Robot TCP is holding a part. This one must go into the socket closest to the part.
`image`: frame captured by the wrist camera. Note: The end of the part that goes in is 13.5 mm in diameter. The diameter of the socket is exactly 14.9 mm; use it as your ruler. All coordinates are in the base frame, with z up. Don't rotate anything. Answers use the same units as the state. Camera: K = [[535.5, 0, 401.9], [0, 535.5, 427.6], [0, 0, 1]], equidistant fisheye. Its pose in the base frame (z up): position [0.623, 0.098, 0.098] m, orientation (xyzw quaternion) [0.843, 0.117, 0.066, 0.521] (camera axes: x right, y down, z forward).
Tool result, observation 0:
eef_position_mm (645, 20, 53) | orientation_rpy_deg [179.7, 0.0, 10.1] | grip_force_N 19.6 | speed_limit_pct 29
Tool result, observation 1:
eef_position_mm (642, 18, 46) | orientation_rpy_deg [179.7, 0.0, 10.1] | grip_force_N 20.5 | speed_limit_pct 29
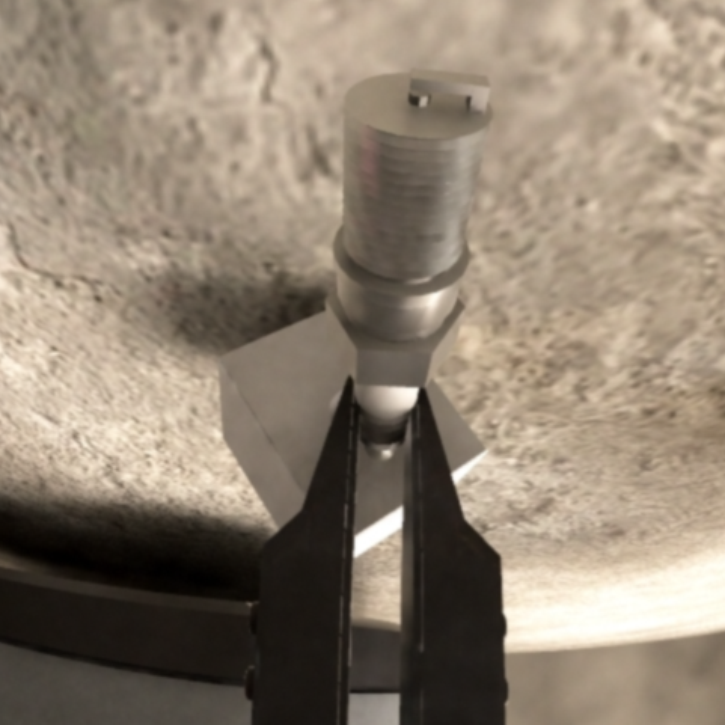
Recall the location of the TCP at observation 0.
(645, 20, 53)
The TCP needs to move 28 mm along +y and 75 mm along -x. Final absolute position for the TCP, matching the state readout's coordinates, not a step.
(567, 46, 46)
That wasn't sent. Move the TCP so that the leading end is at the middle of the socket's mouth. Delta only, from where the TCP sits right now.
(-2, -16, -16)
